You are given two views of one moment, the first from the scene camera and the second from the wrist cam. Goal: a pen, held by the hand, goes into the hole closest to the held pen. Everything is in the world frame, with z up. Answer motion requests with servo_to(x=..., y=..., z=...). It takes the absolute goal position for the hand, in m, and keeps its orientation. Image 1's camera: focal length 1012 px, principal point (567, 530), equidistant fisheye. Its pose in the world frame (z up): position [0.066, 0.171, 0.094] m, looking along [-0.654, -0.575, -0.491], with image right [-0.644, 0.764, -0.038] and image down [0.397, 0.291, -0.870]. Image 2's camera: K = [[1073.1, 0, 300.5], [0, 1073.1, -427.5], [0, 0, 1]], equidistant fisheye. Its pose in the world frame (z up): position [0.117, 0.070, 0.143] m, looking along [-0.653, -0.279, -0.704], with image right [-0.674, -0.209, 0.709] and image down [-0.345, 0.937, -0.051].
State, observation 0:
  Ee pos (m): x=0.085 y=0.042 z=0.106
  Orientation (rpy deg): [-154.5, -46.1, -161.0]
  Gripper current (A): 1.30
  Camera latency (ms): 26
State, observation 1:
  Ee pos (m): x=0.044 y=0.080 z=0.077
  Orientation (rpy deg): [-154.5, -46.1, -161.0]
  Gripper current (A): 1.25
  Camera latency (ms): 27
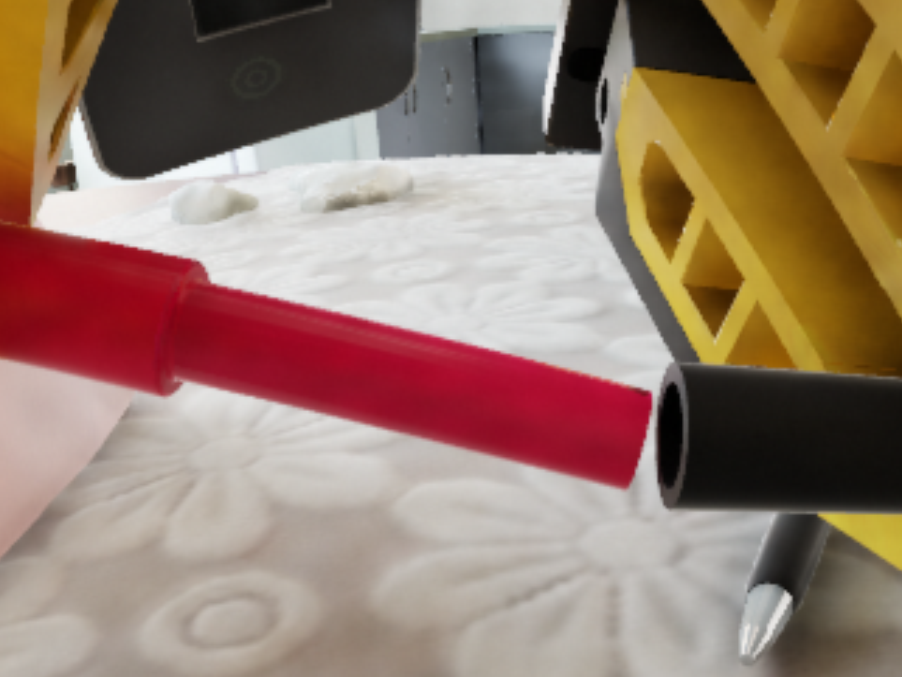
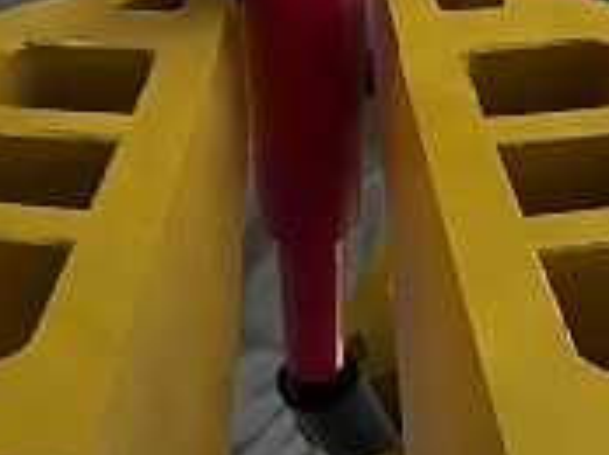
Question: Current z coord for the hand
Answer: 0.077 m
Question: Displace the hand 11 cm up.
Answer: servo_to(x=0.044, y=0.080, z=0.187)
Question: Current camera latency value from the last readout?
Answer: 27 ms
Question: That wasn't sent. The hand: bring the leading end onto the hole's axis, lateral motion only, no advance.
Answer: servo_to(x=0.045, y=0.081, z=0.078)
